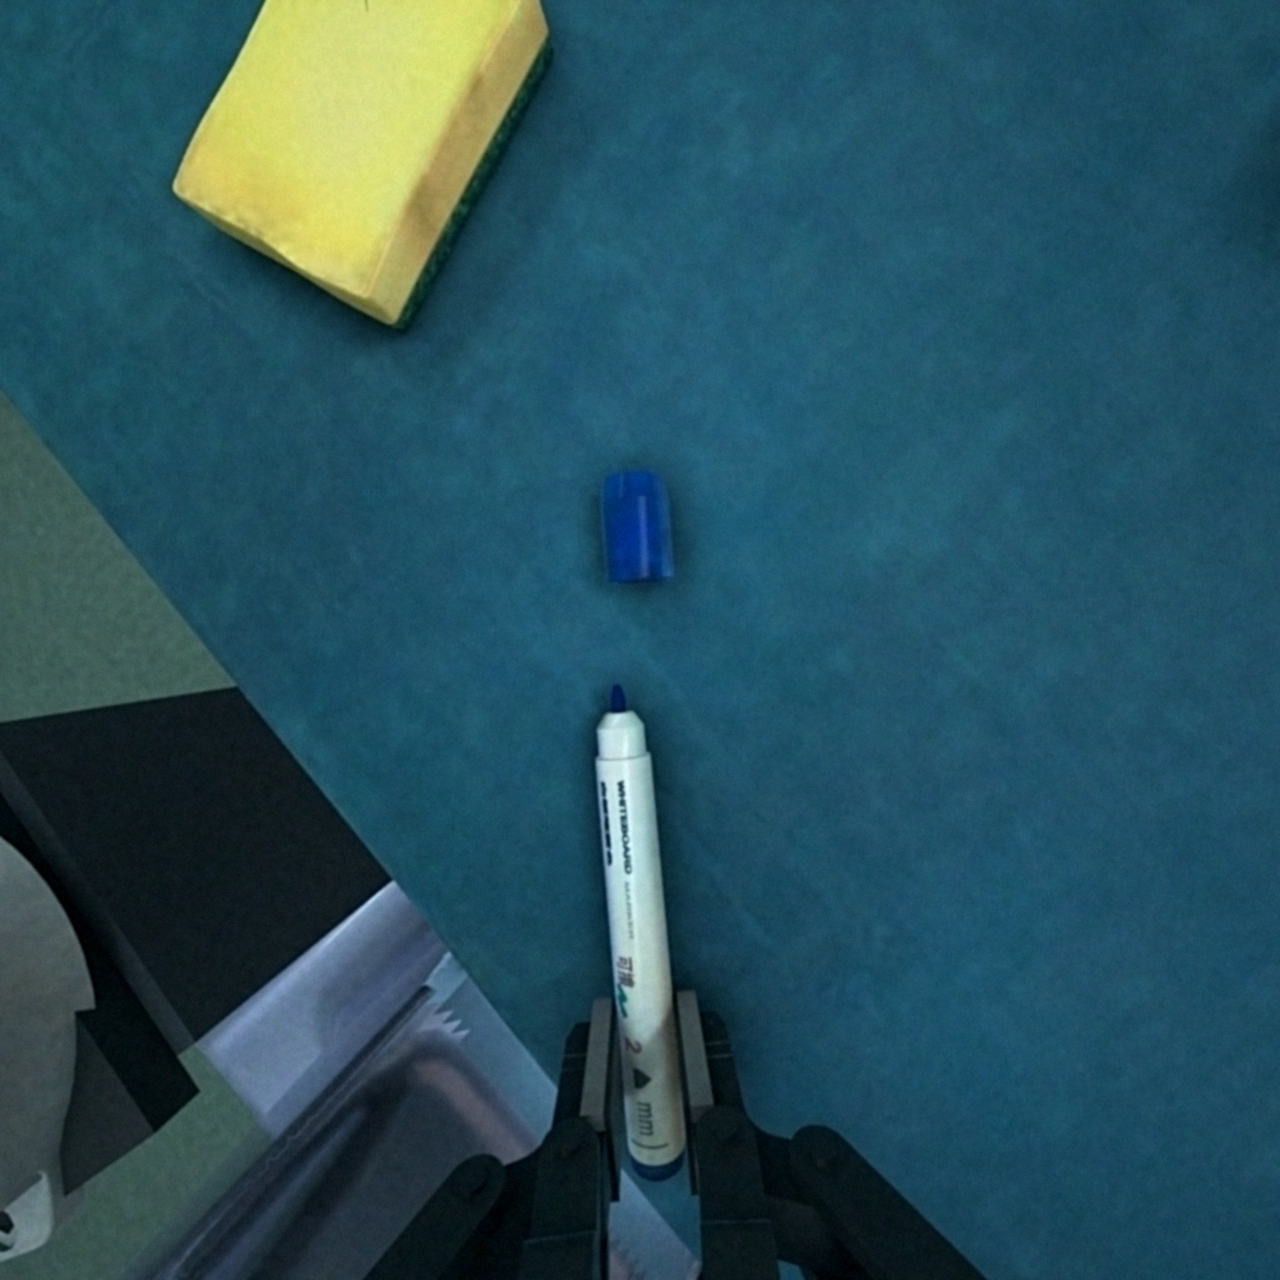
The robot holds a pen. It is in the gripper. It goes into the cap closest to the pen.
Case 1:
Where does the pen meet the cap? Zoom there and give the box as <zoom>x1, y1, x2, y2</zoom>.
<zoom>470, 540, 720, 790</zoom>
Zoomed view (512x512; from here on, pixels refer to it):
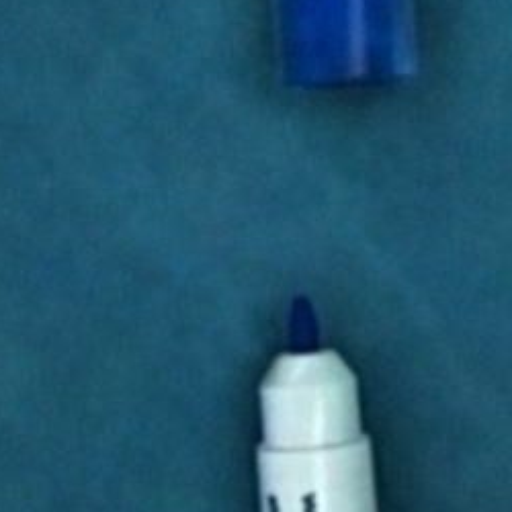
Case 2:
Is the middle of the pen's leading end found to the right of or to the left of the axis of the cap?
left
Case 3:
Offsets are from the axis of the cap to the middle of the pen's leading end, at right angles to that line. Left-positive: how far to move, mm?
-9.0 mm
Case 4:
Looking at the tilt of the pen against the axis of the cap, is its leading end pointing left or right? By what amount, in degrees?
left, 0.7°
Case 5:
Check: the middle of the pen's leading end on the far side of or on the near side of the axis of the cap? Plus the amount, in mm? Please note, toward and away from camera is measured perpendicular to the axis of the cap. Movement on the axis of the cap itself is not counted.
Can't tell exactly from this view: somewhere between 5.0 mm to the near side and 15.0 mm to the far side. I'd look again from closer, or from another side.
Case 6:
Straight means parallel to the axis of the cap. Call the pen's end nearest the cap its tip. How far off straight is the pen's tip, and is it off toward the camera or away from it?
6.4°, away from the camera
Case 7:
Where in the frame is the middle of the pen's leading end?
(300,295)
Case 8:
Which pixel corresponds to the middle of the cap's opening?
(349,84)
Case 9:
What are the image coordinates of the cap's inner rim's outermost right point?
(398,80)
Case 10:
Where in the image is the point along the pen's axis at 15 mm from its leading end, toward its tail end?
(309,404)
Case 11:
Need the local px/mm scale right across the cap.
7.2
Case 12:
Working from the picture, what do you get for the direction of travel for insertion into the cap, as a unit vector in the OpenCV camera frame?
[-0.08, -1.00, -0.05]
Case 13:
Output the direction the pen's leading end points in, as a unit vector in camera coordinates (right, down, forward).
[-0.09, -0.99, 0.06]
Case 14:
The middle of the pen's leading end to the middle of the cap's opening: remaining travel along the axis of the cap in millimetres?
28.8 mm
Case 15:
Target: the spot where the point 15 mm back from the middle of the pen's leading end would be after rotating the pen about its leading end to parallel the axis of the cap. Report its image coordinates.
(308,402)
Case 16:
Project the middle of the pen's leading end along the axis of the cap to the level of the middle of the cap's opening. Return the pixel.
(284,89)
